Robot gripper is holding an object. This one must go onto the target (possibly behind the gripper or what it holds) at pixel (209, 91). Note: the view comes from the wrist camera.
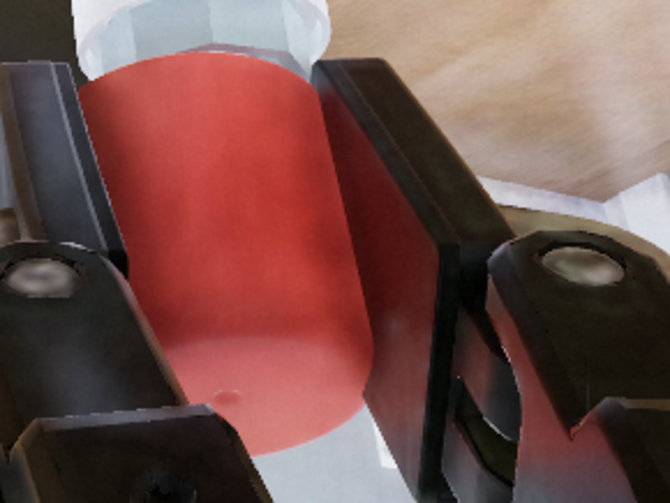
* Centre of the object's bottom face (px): (182, 136)
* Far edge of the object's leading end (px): (194, 211)
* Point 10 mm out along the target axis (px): (223, 191)
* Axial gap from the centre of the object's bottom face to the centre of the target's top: 3 mm
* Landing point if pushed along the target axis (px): (178, 107)
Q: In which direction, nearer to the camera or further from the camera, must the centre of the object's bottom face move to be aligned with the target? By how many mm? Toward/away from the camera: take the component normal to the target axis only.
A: 3 mm nearer
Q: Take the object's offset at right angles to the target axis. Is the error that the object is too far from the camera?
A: Yes
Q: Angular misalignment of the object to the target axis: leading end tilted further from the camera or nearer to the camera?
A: Further
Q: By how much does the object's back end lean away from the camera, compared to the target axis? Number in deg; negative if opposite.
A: -9
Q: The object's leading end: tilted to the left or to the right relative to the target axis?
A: Left
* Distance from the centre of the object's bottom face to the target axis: 4 mm
